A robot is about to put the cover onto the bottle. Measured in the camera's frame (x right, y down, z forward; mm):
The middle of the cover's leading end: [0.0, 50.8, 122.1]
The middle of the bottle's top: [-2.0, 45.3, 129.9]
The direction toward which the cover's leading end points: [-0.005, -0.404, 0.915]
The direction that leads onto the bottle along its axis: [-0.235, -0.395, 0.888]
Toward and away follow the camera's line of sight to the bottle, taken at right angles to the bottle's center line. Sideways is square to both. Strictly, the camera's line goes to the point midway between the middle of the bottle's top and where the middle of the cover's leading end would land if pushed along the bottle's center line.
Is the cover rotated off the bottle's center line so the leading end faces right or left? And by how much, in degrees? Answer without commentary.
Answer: Right, 13°

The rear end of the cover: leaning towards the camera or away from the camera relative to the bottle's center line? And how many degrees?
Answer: Towards, 3°

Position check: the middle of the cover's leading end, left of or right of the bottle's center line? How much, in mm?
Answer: Left, 1 mm

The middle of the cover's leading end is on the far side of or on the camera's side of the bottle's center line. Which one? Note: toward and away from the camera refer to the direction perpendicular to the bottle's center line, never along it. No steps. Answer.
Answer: Far side
